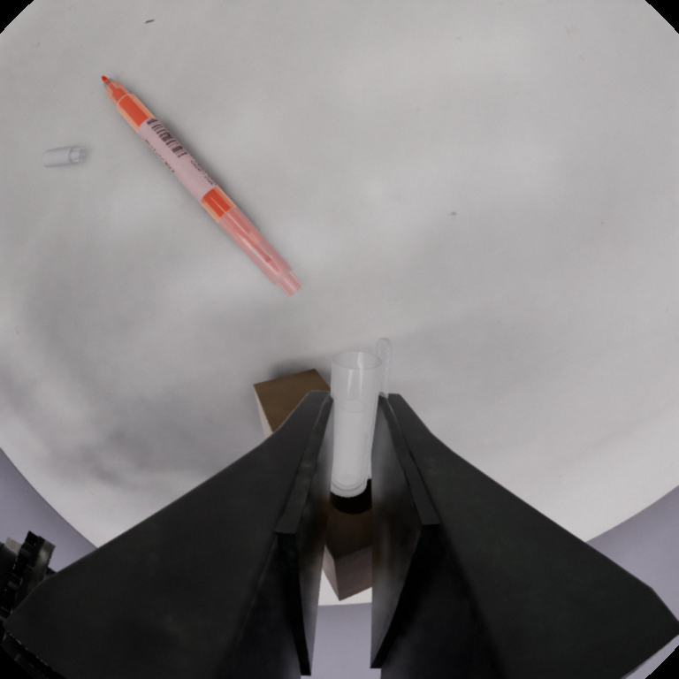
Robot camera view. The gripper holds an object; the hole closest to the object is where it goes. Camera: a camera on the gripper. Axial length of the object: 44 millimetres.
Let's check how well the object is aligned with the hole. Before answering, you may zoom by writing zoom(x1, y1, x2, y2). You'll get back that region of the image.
zoom(230, 260, 500, 530)
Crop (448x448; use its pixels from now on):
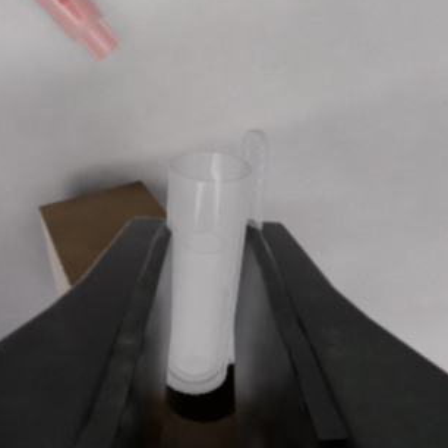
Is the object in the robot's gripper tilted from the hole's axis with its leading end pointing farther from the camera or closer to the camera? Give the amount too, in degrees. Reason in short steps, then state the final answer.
Leading end at [202, 368]
30 mm back along its center line: [216, 223]
If it were straight, that would be at [199, 239]
The difference has a component of 17.9 px farther from the camera
At about 4.11 px/mm, that's 17.9 / 4.11 = 4.4 mm
Its back end leans asin(4.4 / 30) = 8° that way, so its leading end points closer to the camera
So: closer, 8°
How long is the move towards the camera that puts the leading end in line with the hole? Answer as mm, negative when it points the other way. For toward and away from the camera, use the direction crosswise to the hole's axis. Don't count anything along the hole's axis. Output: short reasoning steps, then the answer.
Leading end at [202, 368], hole at [214, 384]
Gap along the axis ≈ 1.6 mm
Pushed straight in, it lands at [202, 374]
Its miss has a component of 10.0 px farther from the camera
Scale that way ≈ 4.33 px/mm
Offset = 10.0 / 4.33 = 2.3 mm
So: 2.3
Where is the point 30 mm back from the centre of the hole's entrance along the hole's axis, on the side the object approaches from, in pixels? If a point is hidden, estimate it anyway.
[215, 258]
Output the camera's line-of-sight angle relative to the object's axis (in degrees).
46°
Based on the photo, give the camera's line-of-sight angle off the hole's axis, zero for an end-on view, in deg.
36°
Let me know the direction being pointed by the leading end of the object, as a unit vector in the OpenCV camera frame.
[-0.05, 0.95, 0.31]
